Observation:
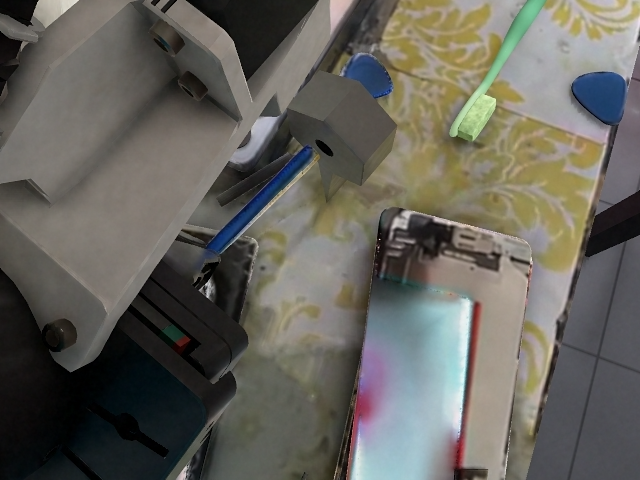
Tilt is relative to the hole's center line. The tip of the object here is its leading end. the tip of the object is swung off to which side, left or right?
right
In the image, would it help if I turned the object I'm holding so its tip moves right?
No
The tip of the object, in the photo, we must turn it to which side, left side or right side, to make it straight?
left
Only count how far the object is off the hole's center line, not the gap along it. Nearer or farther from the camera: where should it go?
farther
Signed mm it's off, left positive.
3 mm
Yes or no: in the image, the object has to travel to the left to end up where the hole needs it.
No
